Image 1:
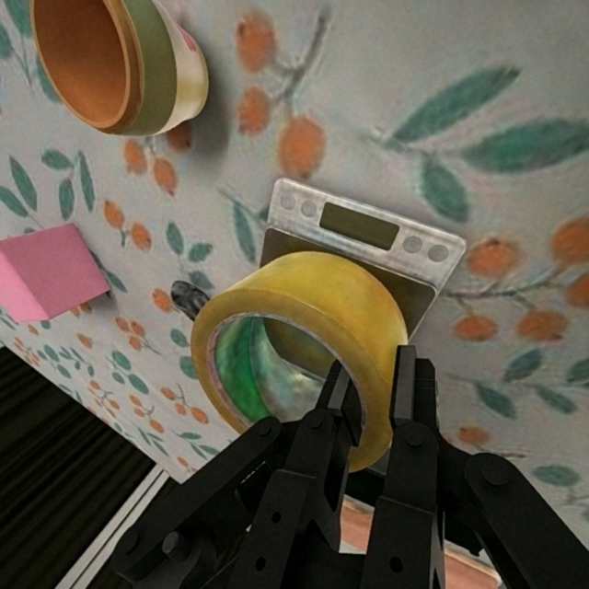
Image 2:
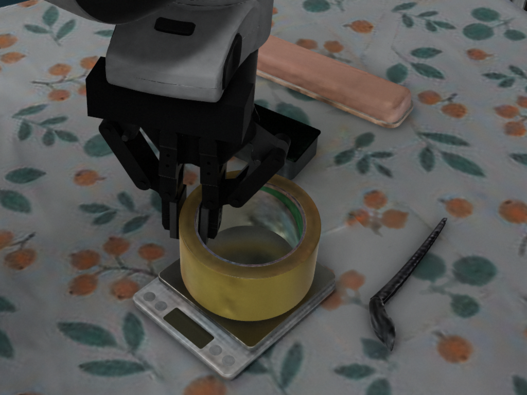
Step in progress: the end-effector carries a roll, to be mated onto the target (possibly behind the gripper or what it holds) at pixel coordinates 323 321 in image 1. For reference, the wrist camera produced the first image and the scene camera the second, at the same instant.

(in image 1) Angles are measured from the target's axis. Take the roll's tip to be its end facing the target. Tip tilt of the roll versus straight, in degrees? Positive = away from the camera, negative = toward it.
+2.5°

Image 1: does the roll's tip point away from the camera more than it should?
yes

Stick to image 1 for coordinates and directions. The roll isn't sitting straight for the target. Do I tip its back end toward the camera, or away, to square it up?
Away

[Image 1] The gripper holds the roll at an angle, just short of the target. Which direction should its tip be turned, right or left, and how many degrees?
Left, 3.9 degrees
